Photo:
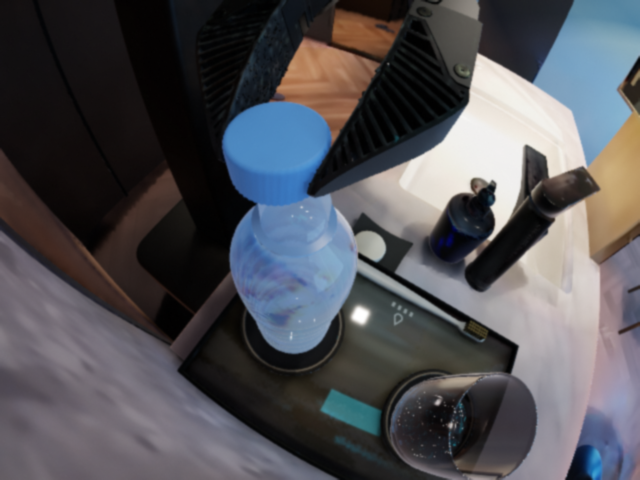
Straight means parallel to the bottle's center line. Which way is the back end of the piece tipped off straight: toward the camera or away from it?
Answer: The back end is tipped toward the camera.

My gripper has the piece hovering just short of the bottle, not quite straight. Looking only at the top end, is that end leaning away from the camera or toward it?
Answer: Toward the camera.

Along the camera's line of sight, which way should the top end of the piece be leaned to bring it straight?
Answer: Away from the camera

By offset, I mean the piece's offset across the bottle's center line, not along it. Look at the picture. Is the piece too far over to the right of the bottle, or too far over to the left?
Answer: left

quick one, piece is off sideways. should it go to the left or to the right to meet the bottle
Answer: to the right

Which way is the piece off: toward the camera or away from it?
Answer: Away from the camera, 2.5 mm.
